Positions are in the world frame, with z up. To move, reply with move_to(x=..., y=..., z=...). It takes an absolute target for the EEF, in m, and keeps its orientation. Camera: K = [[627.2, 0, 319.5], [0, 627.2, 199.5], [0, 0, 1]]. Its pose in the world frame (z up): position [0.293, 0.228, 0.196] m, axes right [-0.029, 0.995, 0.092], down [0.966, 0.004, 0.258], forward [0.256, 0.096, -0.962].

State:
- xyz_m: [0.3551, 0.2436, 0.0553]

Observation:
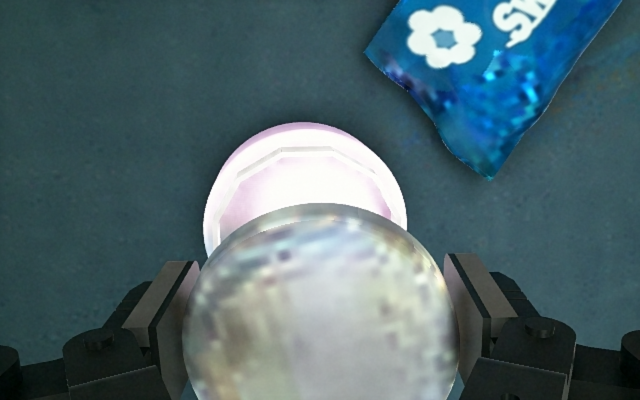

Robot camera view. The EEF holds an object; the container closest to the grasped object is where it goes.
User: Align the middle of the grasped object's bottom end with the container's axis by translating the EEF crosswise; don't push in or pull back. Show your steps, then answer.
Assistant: Now at [0.3551, 0.2436, 0.0553]
Move by [-0.0076, -0.0004, 0.0000]
x: 0.3551 - 0.0076 = 0.3475
y: 0.2436 - 0.0004 = 0.2432
z: 0.0553 + 0.0000 = 0.0553
=> move_to(x=0.3475, y=0.2432, z=0.0553)

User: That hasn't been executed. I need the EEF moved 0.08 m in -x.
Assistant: move_to(x=0.2751, y=0.2436, z=0.0553)
